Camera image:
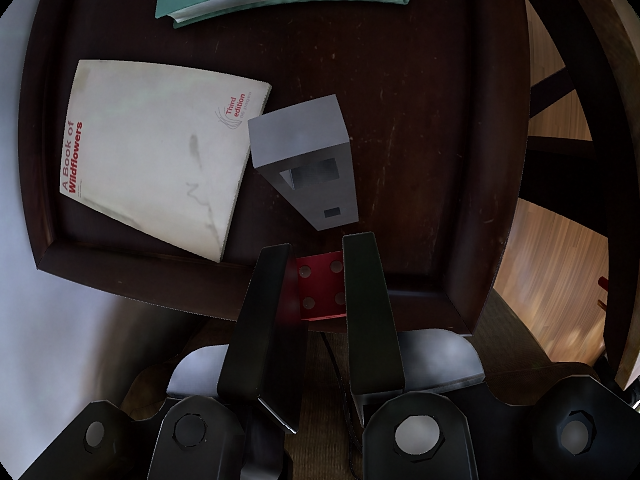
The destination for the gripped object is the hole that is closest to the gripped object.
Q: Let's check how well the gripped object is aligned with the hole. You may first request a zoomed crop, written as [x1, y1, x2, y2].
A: [150, 120, 410, 380]
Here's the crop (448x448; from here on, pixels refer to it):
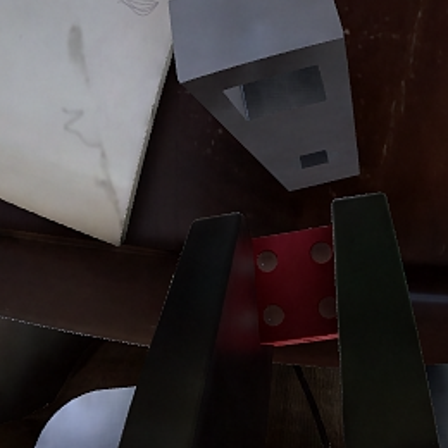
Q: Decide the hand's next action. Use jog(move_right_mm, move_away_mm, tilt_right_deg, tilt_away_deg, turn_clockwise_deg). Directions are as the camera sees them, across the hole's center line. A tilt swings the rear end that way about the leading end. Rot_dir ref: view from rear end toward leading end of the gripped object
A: jog(1.9, 4.0, 4, 9, -1)
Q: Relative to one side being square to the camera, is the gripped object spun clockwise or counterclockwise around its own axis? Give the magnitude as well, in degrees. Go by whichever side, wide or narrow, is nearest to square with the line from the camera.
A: Counterclockwise, 7.7°
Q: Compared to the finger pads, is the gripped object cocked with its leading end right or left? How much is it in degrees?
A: Left, 1.6°
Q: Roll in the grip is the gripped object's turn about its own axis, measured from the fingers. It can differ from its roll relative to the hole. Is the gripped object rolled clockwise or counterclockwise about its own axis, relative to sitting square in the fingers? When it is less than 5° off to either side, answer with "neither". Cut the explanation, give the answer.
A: neither
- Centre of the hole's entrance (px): [279, 95]
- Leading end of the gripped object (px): [299, 243]
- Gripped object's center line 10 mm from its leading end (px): [307, 308]
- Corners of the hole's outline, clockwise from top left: [222, 90], [318, 64], [327, 100], [247, 121]
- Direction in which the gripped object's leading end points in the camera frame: [-0.12, -0.94, 0.33]
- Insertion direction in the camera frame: [-0.21, -0.96, 0.17]
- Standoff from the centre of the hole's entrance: 26 mm
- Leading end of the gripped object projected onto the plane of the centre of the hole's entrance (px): [265, 88]
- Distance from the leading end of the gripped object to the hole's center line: 4 mm
